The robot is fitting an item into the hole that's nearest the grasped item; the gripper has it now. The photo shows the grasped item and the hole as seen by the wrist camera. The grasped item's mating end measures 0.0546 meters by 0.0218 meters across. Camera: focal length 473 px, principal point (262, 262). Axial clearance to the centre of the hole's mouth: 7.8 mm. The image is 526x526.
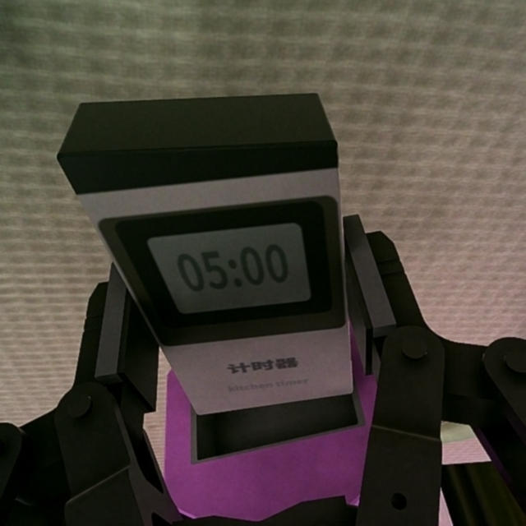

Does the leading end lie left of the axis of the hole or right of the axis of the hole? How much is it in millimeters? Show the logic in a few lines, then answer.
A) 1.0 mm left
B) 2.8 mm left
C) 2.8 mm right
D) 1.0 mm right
Leading end at (271, 377), hole at (271, 407)
Gap along the axis ≈ 7.8 mm
Pushed straight in, it lands at (278, 386)
Its miss has a component of 7.4 px right
Scale that way ≈ 2.64 px/mm
Offset = 7.4 / 2.64 = 2.8 mm
Answer: C
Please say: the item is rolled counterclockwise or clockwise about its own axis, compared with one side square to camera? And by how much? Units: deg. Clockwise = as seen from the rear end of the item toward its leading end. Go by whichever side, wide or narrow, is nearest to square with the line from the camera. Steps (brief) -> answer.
Across its leading end, its midline runs from (197, 388) to (346, 366)
Square to the camera, that would run from (197, 393) to (345, 361)
So it's rolled about 5° clockwise
Answer: Clockwise, 5°
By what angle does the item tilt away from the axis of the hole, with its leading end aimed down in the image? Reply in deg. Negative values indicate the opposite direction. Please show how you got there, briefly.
Leading end at (271, 377)
50 mm back along its center line: (251, 283)
If it were straight, that would be at (218, 301)
The difference has a component of 15.1 px up in the image
At about 2.89 px/mm, that's 15.1 / 2.89 = 5.2 mm
Its rear end leans asin(5.2 / 50) = 6° that way, so its leading end points down in the image
Answer: +6
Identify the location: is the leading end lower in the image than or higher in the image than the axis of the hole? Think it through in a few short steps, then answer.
Leading end at (271, 377), hole at (271, 407)
Gap along the axis ≈ 7.8 mm
Pushed straight in, it lands at (278, 386)
Its miss has a component of 20.2 px up in the image
Scale that way ≈ 2.61 px/mm
Offset = 20.2 / 2.61 = 7.7 mm
Answer: Higher
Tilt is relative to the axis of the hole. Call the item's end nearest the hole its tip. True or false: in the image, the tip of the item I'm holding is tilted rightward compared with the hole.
False
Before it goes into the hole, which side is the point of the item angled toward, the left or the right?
It's angled toward the left.
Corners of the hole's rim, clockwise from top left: (196, 393), (342, 356), (358, 424), (196, 460)
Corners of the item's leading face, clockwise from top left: (197, 362), (340, 341), (353, 394), (196, 416)
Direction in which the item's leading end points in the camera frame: [0.13, 0.70, 0.70]
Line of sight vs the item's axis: 32°
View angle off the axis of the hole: 28°
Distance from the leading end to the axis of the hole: 8.2 mm
